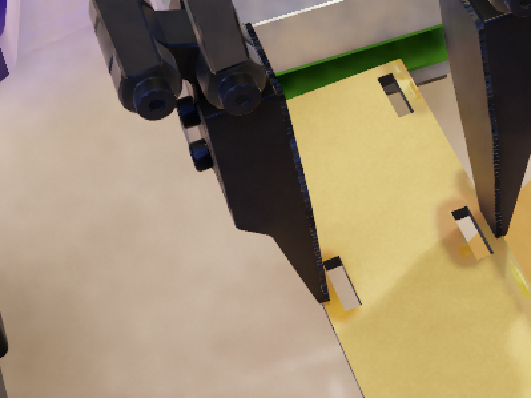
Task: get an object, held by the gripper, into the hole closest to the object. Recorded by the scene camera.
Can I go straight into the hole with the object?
Not yet. Swing the object's rear end 4 deg to the left and 14 deg toward the top of the picture, pivoting on its leading end. Roll it 4 deg clockwise, as seen from its rear end. Shift the object 9 mm to the right and 3 mm toward the top of the picture. Then guide it straight in.
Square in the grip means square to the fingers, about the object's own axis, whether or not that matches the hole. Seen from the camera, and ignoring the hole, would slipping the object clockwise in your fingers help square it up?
Yes
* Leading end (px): [322, 92]
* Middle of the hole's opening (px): [358, 67]
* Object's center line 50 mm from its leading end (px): [405, 257]
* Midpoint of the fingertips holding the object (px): [408, 263]
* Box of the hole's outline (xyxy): [264, 25, 450, 110]
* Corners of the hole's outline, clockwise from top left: [264, 79], [445, 25], [450, 56], [271, 110]
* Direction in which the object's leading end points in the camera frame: [-0.34, -0.61, 0.72]
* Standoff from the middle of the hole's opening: 3 mm
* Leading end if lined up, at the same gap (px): [363, 74]
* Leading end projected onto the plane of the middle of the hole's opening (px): [318, 86]
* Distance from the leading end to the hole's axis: 9 mm
